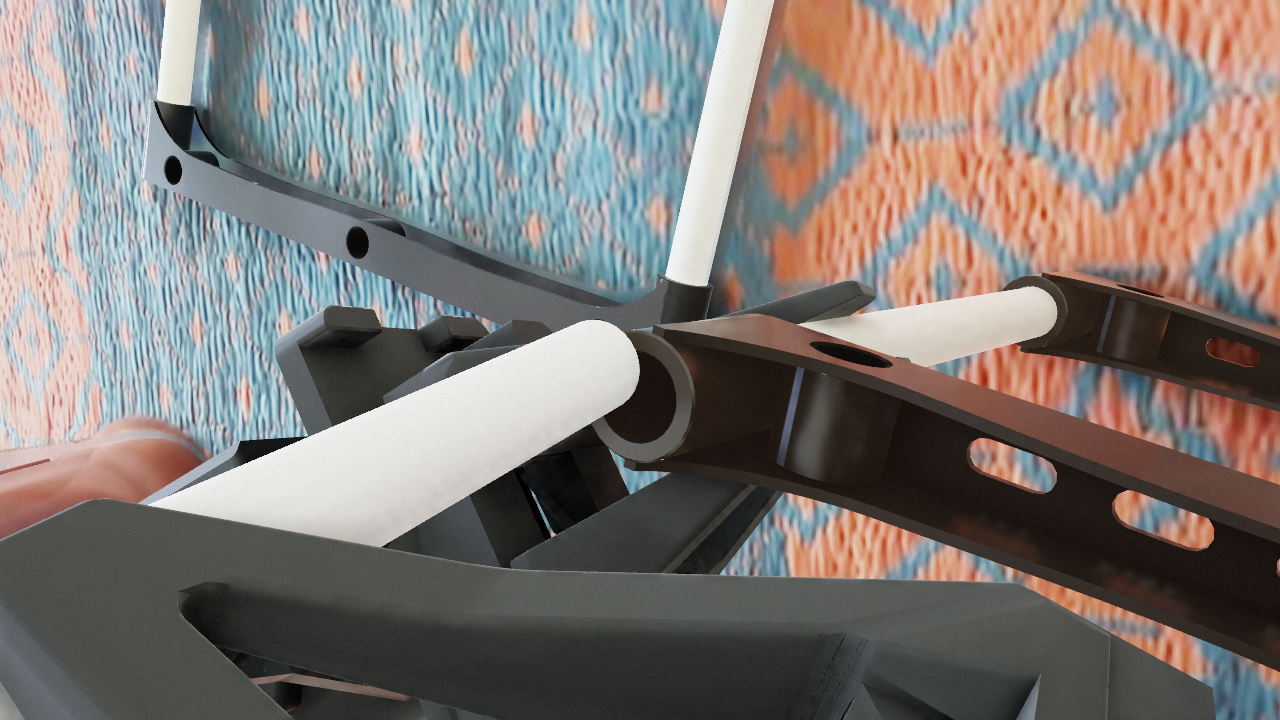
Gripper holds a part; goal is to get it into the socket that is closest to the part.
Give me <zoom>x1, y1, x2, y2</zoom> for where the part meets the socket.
<zoom>210, 70, 720, 580</zoom>
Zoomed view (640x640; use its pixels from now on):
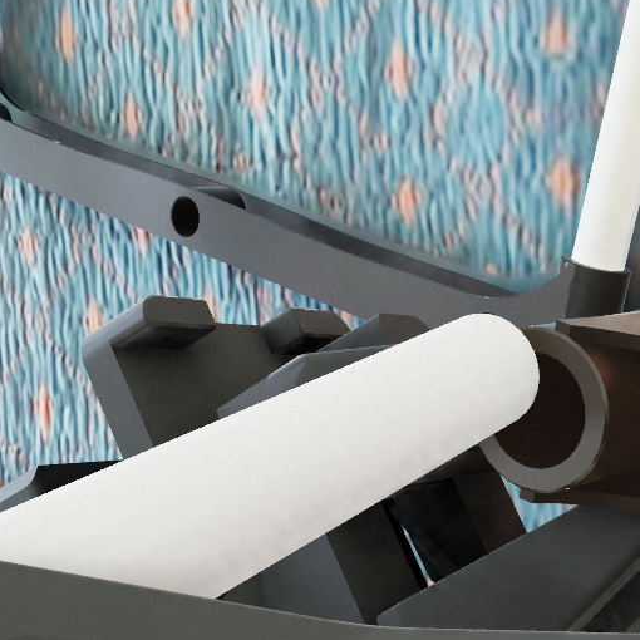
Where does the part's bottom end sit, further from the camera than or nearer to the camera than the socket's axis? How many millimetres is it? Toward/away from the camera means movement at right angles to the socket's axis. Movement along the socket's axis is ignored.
Further, 3.5 mm
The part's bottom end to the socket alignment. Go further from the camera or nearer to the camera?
Nearer
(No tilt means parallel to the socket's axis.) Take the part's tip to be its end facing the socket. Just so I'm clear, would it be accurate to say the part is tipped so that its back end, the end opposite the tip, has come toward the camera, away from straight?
Yes
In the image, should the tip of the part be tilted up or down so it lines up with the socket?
down
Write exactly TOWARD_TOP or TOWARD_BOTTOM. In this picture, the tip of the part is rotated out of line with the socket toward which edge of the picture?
TOWARD_TOP
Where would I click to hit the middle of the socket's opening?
(535, 410)
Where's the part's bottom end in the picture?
(485, 370)
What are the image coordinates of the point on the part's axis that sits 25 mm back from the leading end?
(378, 424)
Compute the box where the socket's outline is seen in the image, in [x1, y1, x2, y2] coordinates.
[488, 351, 585, 469]
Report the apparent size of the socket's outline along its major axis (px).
118 px
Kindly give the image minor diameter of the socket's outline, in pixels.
96 px
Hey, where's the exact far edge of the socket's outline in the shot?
(489, 418)
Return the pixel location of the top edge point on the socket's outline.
(525, 352)
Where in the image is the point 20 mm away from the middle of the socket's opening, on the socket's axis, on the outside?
(428, 432)
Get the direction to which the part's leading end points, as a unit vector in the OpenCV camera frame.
[0.40, -0.21, 0.89]
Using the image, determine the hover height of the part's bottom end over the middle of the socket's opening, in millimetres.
3.3 mm
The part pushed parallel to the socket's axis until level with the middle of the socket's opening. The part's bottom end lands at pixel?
(502, 367)
